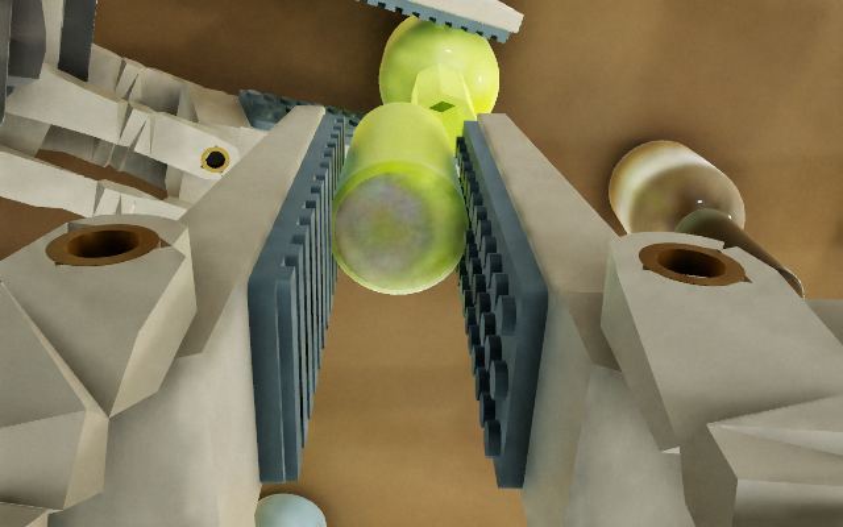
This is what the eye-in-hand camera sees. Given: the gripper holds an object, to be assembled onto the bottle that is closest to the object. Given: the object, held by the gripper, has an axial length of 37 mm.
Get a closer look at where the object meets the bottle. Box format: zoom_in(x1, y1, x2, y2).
zoom_in(280, 0, 540, 260)
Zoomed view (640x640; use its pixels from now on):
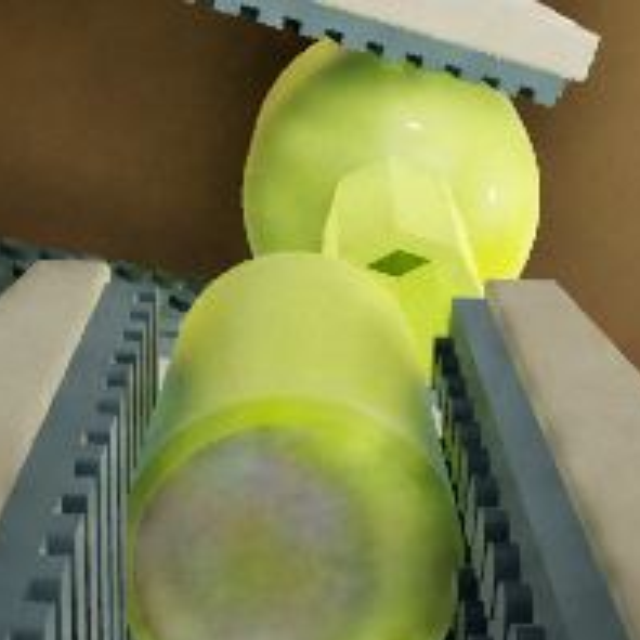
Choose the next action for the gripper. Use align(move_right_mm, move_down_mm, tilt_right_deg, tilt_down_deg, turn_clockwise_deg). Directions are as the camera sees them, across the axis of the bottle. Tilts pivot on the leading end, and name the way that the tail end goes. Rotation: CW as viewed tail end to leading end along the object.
align(7.8, 0.3, -1, 1, 0)
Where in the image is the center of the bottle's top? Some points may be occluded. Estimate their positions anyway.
[402, 313]
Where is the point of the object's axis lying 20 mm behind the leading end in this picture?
[293, 465]
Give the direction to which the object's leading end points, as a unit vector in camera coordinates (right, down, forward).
[-0.02, -0.42, 0.91]
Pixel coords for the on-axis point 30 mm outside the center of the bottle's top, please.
[419, 437]
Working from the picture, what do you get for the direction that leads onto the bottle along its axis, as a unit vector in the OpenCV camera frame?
[0.00, -0.43, 0.90]
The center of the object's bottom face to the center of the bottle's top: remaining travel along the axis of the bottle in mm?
Hard to tell from nearly end-on: probably 9 to 24 mm. A side view would help.
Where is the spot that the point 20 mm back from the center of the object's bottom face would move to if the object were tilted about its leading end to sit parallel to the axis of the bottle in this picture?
[288, 470]
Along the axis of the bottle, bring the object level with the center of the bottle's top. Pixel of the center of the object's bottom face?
[301, 310]
